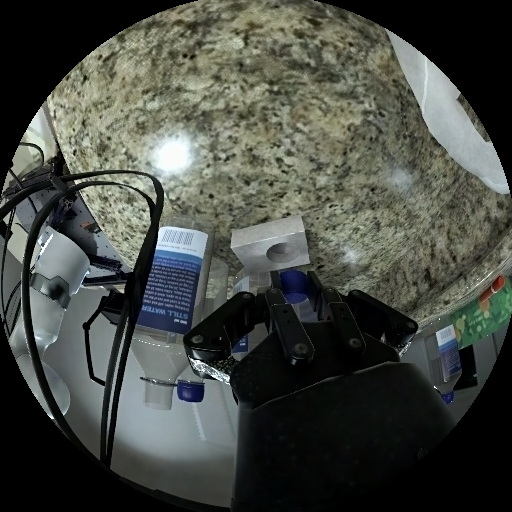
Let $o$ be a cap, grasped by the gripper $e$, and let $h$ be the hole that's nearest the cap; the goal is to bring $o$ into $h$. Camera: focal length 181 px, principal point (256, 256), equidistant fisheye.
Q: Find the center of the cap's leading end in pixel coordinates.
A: (291, 277)
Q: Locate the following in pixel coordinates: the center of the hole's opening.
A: (283, 253)
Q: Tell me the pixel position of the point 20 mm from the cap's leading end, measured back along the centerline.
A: (292, 297)
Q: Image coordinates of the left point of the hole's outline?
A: (266, 255)
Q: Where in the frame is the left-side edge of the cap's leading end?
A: (275, 279)
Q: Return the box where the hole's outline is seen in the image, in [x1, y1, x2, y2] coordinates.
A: [266, 242, 299, 263]
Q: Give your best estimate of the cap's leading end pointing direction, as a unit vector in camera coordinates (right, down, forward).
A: [0.03, -0.80, 0.61]
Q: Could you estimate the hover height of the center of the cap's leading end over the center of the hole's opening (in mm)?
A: 33 mm
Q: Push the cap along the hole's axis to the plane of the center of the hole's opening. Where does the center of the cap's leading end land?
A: (287, 250)
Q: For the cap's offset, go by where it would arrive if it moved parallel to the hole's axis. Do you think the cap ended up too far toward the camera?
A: Yes
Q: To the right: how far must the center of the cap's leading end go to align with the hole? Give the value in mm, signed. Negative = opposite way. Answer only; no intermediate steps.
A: -5
